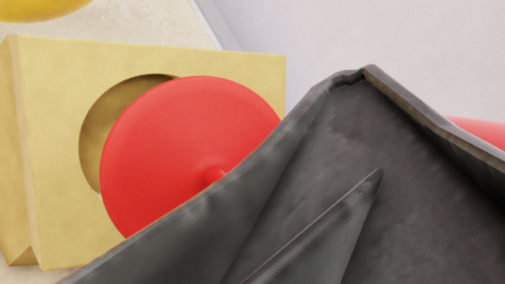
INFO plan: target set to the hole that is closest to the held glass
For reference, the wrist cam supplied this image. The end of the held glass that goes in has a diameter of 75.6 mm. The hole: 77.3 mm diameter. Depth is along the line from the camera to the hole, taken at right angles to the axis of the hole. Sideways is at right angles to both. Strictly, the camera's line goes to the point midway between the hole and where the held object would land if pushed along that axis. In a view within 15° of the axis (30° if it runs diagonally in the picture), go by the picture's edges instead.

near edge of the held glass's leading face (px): [112, 123]
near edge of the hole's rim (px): [89, 109]
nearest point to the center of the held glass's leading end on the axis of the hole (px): [225, 183]
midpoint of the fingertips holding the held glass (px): [465, 222]

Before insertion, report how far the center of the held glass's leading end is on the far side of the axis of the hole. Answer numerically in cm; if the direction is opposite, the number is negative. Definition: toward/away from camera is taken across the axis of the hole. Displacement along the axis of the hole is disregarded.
-1.0

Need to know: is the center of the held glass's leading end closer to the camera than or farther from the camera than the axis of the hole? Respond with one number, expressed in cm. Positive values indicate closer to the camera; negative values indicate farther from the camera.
1.0
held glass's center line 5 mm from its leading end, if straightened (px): [209, 175]

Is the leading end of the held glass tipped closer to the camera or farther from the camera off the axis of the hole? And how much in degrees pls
closer, 1 degree
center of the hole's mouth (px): [163, 149]
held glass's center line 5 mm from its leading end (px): [209, 175]
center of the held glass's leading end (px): [204, 173]
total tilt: 1 degree
